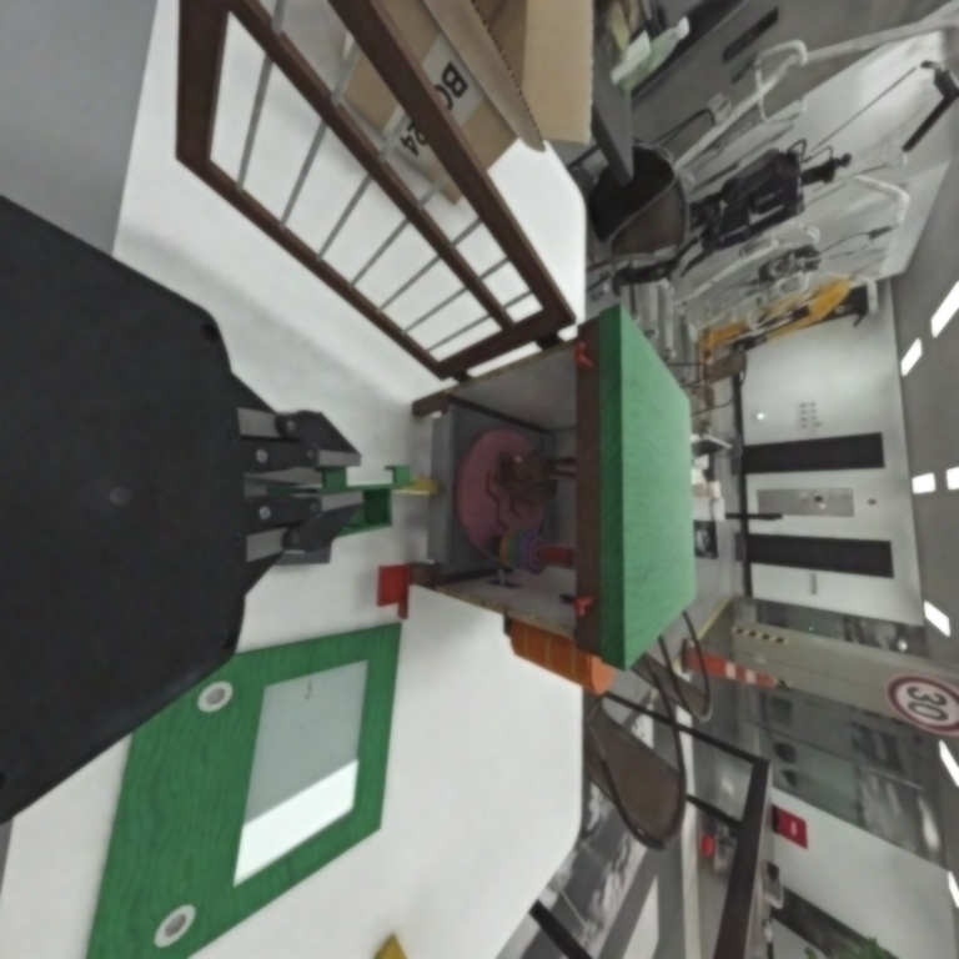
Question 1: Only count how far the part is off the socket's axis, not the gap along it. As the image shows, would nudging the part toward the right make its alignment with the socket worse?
Yes
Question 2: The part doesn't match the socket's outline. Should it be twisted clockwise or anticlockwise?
clockwise
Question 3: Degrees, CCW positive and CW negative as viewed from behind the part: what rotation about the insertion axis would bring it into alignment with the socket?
-11°
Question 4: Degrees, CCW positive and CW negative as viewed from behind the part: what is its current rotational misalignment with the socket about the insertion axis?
11°
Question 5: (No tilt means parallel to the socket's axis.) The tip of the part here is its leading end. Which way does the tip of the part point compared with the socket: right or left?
Left
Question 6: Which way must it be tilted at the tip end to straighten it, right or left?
right
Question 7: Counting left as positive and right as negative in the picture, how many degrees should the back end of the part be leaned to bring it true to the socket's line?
12°
